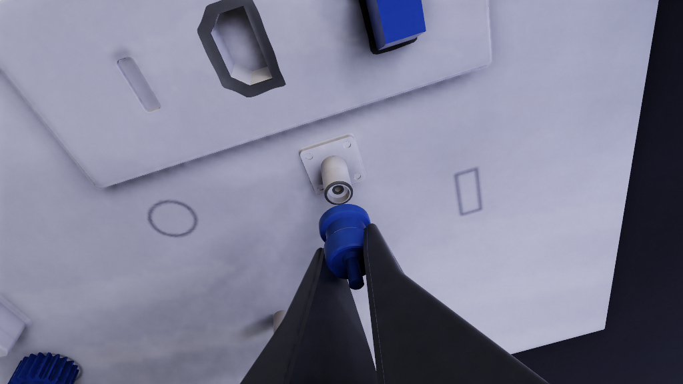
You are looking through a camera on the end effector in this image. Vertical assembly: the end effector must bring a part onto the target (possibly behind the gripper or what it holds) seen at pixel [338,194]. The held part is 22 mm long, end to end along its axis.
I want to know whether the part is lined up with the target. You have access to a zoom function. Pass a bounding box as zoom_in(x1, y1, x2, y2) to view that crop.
zoom_in(230, 130, 410, 310)
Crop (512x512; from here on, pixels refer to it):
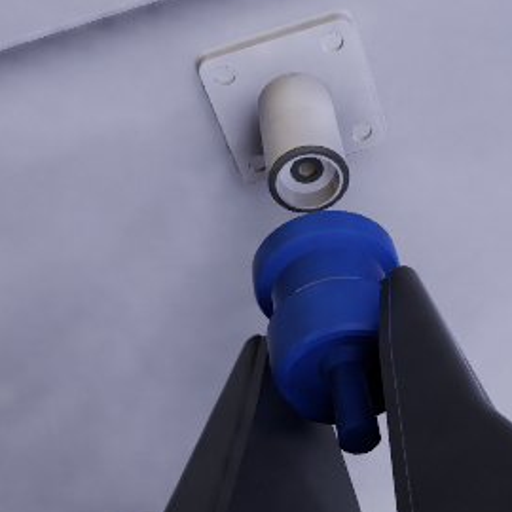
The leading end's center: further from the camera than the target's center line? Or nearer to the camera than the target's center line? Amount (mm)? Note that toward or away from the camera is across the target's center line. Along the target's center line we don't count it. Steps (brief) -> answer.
Leading end at [323, 262], target at [309, 182]
Gap along the axis ≈ 10.7 mm
Pushed straight on, it lands at [311, 196]
Its miss has a component of 14.7 px further from the camera
Scale that way ≈ 7.85 px/mm
Offset = 14.7 / 7.85 = 1.9 mm
Answer: Further, 1.9 mm
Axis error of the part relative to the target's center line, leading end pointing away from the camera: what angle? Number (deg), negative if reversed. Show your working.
If it were straight, the part would be seen about 40° from end-on
It's seen about 43° from end-on
Its tail end leans 43 - 40 = 3° further from the camera, so its leading end points nearer to the camera
Answer: -3
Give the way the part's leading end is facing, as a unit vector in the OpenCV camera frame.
[-0.13, -0.62, 0.78]
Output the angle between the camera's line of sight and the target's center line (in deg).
36 degrees
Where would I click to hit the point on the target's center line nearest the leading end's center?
[321, 247]
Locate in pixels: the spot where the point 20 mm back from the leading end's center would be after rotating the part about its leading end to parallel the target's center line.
[353, 417]
